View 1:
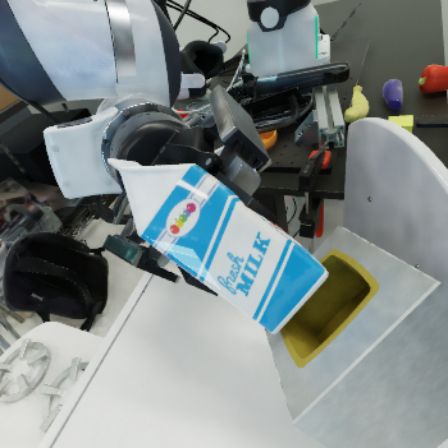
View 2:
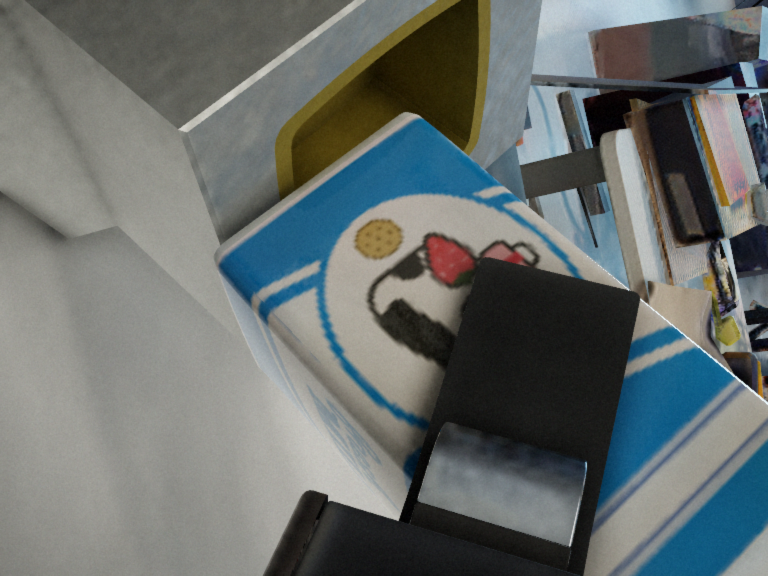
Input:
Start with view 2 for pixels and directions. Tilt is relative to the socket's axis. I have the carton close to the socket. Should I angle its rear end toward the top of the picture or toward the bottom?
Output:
Top

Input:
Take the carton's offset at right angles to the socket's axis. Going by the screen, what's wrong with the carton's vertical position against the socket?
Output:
It's low

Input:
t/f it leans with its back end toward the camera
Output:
true

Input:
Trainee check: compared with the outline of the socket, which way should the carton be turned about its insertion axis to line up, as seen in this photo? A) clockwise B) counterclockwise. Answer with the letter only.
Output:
A

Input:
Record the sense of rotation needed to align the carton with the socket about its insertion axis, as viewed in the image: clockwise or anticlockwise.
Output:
clockwise

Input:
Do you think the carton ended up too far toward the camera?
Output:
Yes
